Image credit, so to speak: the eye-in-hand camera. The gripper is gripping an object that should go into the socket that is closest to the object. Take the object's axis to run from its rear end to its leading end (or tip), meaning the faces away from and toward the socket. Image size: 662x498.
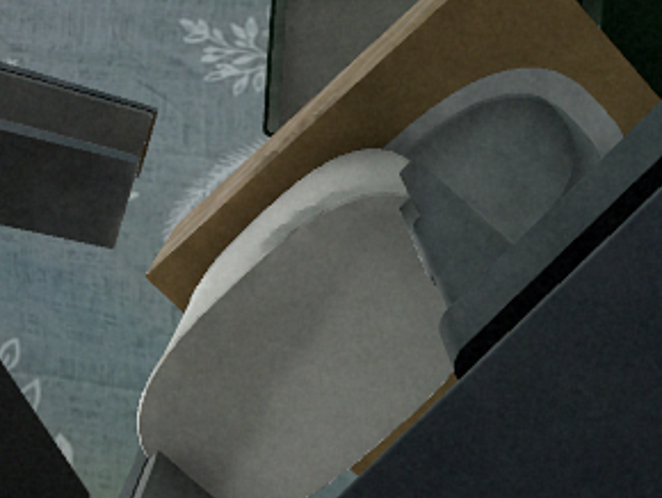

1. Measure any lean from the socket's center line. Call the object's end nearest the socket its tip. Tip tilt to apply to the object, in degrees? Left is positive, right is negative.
-2°

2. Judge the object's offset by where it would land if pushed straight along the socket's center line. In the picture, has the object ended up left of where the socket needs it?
Yes

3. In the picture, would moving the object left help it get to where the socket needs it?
No

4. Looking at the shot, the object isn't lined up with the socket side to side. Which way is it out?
Left

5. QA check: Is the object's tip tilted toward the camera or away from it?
The tip is tilted 6° away from the camera.

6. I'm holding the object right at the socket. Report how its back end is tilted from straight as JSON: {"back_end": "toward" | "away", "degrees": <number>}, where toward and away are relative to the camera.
{"back_end": "toward", "degrees": 6}

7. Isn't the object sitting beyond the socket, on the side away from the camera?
Yes

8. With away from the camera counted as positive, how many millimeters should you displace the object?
-5 mm

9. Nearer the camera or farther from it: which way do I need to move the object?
Nearer the camera.
